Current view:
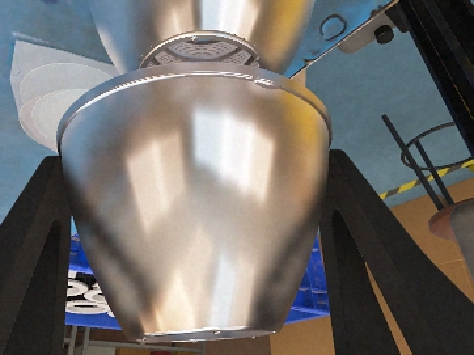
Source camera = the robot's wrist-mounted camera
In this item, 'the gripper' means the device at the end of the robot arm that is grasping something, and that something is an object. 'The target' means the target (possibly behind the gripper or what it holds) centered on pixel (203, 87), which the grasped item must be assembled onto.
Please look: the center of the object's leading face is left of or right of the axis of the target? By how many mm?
1.9 mm left

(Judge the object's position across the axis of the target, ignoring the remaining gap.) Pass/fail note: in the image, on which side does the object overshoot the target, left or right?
Left

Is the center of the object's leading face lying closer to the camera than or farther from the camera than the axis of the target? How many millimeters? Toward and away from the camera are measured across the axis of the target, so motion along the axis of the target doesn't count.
20.1 mm farther

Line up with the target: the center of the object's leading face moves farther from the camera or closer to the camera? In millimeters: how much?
20.1 mm closer

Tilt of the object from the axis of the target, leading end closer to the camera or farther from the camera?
Closer

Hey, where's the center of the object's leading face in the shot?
(196, 151)

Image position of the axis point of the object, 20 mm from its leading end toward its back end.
(199, 223)

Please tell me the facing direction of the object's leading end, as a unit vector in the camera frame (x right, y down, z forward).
[-0.05, -0.86, 0.50]

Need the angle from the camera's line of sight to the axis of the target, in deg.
47

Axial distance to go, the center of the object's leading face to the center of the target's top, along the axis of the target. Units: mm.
4.6 mm

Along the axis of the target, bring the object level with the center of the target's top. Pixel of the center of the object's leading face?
(196, 137)

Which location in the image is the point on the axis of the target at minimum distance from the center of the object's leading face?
(203, 102)
